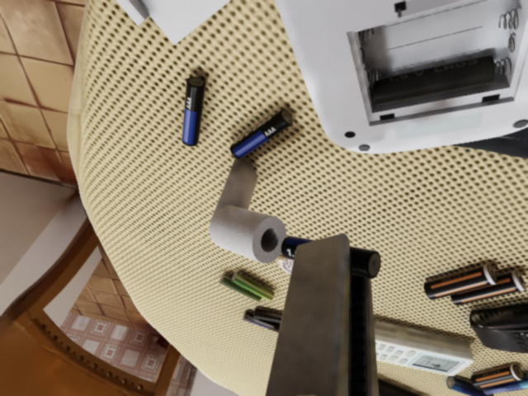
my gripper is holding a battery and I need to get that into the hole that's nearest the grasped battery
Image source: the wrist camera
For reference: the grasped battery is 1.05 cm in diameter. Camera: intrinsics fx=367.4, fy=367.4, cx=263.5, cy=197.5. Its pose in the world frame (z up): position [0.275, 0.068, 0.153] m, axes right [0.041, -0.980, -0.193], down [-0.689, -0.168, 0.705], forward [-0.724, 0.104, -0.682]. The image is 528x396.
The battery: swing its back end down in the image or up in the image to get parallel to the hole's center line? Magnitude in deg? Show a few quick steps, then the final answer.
Leading end at (288,247)
30 mm back along its center line: (344,258)
If it were straight, that would be at (342,264)
The difference has a component of 6.3 px up in the image
At about 2.53 px/mm, that's 6.3 / 2.53 = 2.5 mm
Its back end leans asin(2.5 / 30) = 5° that way, so its leading end points down in the image
Final answer: down, 5 degrees
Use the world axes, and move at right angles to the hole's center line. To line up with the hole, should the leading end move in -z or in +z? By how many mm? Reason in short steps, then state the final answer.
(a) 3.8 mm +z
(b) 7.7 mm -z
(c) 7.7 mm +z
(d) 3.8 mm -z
Move down in the image ≈ -0.5 mm, along [-0.59, 0.13, 0.80]
Move away from the camera ≈ 8.8 mm, along [-0.67, -0.63, -0.39]
z: -0.5 × 0.8 + 8.8 × -0.39 = -3.8 mm
Final answer: d
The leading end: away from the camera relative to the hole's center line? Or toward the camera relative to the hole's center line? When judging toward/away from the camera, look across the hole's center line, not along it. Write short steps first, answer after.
Leading end at (288,247), hole at (270,240)
Gap along the axis ≈ 20.4 mm
Pushed straight in, it lands at (258,237)
Its miss has a component of 12.2 px toward the camera
Scale that way ≈ 1.39 px/mm
Offset = 12.2 / 1.39 = 8.8 mm
Final answer: toward
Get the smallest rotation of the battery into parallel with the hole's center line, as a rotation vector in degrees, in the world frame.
[-3, -3, -2]
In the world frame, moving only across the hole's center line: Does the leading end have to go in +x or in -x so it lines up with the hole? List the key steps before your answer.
Move down in the image ≈ -0.5 mm, along [-0.59, 0.13, 0.80]
Move away from the camera ≈ 8.8 mm, along [-0.67, -0.63, -0.39]
x: -0.5 × -0.59 + 8.8 × -0.67 = -5.6 mm
Final answer: -x
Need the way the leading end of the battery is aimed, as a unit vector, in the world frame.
[-0.51, 0.77, -0.39]
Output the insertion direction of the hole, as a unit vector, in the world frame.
[-0.45, 0.77, -0.46]
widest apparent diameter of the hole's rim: 25 px
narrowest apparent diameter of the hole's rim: 17 px
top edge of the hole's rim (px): (273,228)
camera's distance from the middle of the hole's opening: 19.0 cm
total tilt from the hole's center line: 5 degrees
